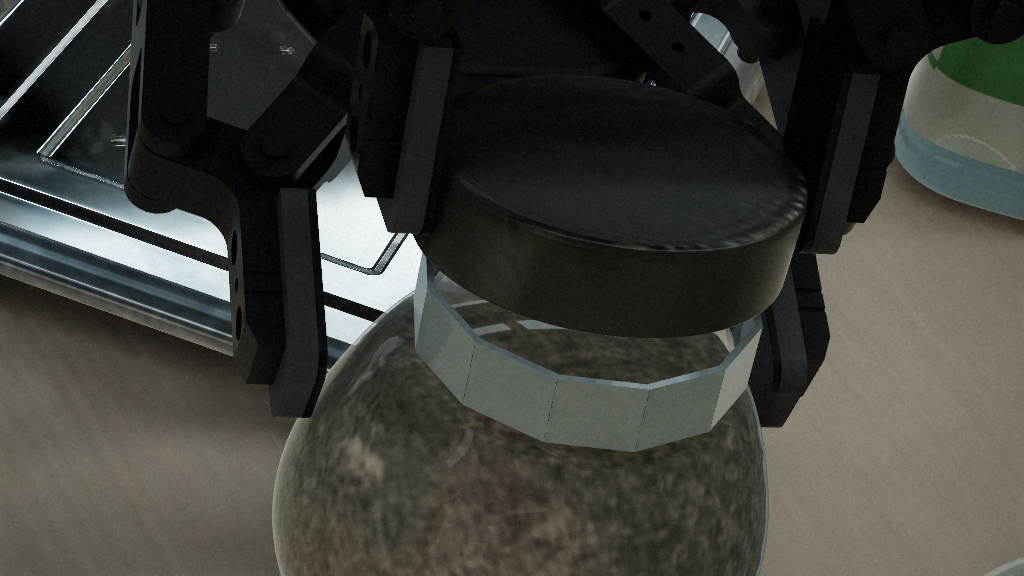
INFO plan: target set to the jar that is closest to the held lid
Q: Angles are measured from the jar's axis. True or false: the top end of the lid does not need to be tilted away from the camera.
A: True
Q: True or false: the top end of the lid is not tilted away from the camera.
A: False
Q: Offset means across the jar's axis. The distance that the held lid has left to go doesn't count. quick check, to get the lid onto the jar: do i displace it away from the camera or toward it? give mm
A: toward the camera, 4.2 mm
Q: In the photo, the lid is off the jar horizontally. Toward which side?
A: The left side
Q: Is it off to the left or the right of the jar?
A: left
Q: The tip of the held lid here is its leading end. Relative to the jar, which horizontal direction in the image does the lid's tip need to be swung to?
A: Left
